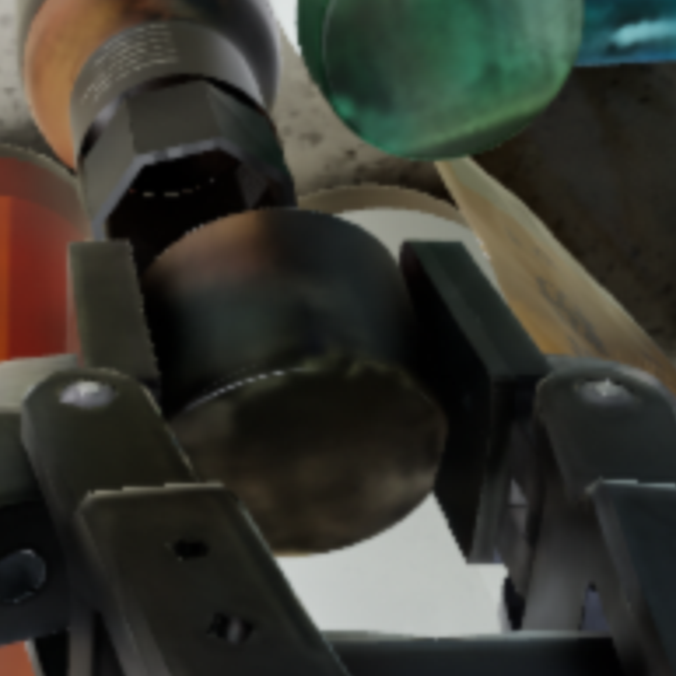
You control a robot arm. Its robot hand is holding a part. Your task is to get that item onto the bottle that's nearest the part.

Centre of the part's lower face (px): [265, 312]
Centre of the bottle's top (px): [198, 237]
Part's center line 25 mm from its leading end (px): [297, 472]
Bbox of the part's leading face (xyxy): [128, 206, 405, 405]
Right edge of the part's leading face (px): [405, 281]
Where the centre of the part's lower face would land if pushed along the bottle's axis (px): [249, 263]
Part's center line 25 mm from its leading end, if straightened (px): [302, 425]

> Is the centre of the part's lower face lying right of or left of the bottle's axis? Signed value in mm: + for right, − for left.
5.3

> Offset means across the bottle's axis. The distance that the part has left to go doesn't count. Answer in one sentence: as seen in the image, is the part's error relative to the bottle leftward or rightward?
Its error is rightward.

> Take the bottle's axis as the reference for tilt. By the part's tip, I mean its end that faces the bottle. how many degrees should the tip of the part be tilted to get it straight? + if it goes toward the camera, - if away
-15°

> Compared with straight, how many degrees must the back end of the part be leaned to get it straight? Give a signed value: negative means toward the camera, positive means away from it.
-15°

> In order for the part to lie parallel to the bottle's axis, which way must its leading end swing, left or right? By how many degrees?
Left, 4°

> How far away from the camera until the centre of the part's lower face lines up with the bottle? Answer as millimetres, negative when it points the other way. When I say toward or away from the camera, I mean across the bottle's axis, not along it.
-5.8

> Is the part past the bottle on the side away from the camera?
Yes
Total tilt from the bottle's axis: 15°
